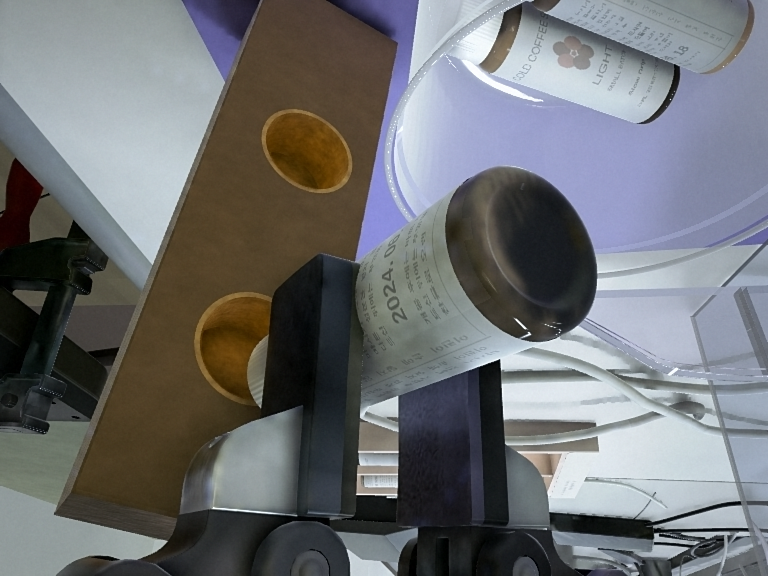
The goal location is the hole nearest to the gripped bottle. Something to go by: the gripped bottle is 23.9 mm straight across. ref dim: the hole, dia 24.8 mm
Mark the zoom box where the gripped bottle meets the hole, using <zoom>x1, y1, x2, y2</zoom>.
<zoom>140, 100, 570, 530</zoom>
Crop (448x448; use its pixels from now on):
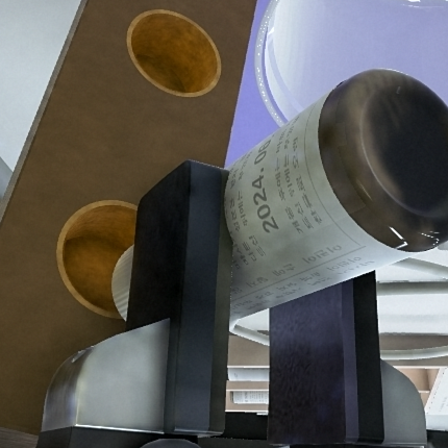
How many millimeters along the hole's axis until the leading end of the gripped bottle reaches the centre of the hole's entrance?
4.2 mm
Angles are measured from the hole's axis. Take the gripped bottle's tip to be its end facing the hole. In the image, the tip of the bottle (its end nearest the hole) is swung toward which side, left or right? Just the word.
left
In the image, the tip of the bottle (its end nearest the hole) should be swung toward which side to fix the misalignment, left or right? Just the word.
right
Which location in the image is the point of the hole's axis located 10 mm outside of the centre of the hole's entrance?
[135, 241]
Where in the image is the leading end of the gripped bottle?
[157, 288]
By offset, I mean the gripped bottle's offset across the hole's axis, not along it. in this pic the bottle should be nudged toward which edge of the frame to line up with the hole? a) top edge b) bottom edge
a
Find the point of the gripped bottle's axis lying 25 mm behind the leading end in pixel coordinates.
[212, 258]
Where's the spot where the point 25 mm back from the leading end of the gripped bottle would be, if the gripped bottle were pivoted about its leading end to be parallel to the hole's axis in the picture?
[208, 248]
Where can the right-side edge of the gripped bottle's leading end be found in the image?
[201, 296]
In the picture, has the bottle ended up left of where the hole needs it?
No
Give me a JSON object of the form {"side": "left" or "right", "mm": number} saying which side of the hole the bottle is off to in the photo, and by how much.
{"side": "right", "mm": 7.6}
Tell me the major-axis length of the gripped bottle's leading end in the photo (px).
99
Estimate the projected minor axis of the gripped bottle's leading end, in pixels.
89
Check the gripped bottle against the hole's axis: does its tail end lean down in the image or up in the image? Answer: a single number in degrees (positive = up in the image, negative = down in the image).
-4
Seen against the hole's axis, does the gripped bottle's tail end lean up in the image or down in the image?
down
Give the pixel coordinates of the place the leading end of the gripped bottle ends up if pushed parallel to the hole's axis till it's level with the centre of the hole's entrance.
[149, 294]
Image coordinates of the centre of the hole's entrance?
[119, 257]
